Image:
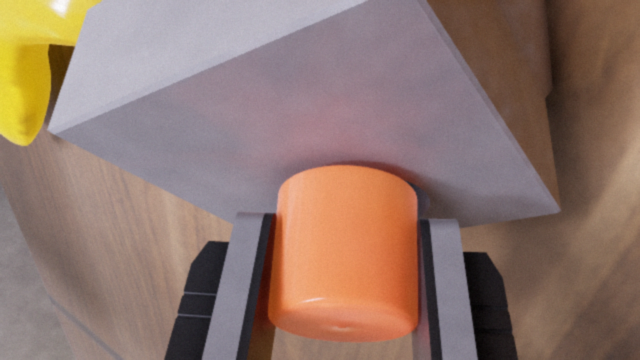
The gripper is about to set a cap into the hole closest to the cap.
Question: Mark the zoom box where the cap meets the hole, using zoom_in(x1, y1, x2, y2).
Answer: zoom_in(190, 60, 490, 360)
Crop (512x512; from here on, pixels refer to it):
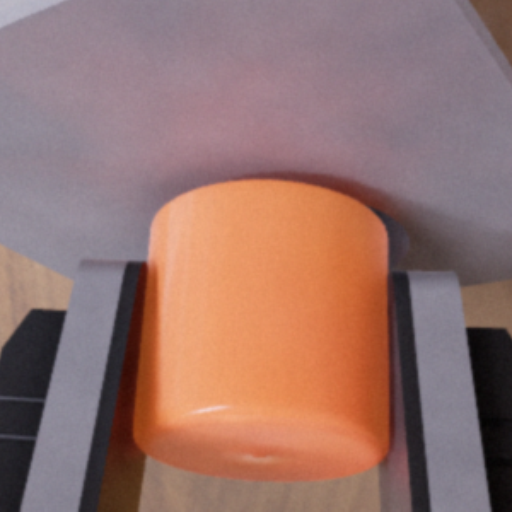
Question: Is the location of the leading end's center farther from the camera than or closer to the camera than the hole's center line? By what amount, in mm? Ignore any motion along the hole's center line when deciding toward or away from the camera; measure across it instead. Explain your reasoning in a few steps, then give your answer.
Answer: Leading end at x=268, y=239, hole at x=293, y=245
Gap along the axis ≈ 2.9 mm
Pushed straight in, it lands at x=269, y=216
Its miss has a component of 27.8 px closer to the camera
Scale that way ≈ 3.47 px/mm
Offset = 27.8 / 3.47 = 8.0 mm
Answer: Closer, 8.0 mm
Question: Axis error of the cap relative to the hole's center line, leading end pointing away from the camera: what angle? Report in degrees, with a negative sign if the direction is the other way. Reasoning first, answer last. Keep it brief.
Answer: Leading end at x=268, y=239
20 mm back along its center line: x=261, y=408
If it were straight, that would be at x=260, y=411
The difference has a component of 2.4 px closer to the camera
At about 2.32 px/mm, that's 2.4 / 2.32 = 1.0 mm
Its rear end leans asin(1.0 / 20) = 3° that way, so its leading end points farther from the camera
Answer: +3
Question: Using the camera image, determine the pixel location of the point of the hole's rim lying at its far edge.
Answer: x=290, y=286
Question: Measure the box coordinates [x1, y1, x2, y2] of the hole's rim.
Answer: [180, 193, 409, 286]
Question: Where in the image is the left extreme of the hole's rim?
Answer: x=180, y=240
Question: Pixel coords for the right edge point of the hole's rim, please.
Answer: x=408, y=249
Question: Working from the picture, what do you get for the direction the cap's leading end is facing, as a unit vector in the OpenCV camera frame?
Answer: [0.06, -0.87, 0.49]
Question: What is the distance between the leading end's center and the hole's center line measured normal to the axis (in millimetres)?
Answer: 8.6 mm
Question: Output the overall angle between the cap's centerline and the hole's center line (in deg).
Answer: 3 degrees
